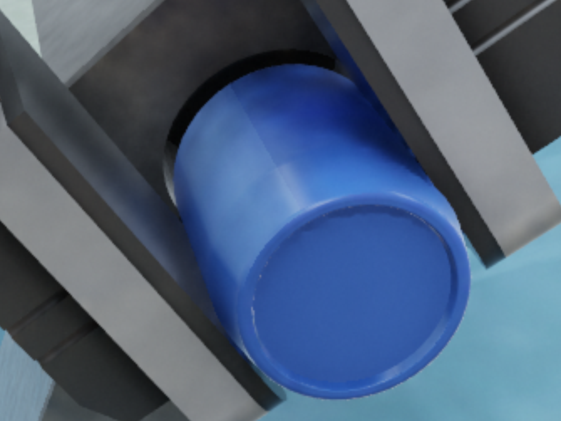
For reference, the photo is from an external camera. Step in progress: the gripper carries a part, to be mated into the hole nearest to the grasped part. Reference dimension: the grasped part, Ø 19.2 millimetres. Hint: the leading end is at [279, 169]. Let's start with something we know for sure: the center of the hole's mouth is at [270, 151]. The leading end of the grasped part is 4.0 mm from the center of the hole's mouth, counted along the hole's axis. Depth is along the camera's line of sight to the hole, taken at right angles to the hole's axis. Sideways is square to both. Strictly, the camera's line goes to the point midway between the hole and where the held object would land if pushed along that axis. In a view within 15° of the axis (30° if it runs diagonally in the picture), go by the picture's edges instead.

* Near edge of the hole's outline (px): [233, 62]
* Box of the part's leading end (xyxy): [173, 62, 387, 267]
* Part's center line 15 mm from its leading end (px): [314, 230]
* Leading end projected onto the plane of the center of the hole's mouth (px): [270, 148]
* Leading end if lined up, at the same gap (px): [278, 172]
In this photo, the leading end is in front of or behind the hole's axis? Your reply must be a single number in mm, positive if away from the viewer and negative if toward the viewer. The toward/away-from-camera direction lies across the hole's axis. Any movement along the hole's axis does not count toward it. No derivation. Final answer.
0
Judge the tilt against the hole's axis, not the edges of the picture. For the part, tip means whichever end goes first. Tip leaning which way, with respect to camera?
Away from the camera.
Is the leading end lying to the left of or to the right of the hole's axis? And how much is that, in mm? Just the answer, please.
0 mm
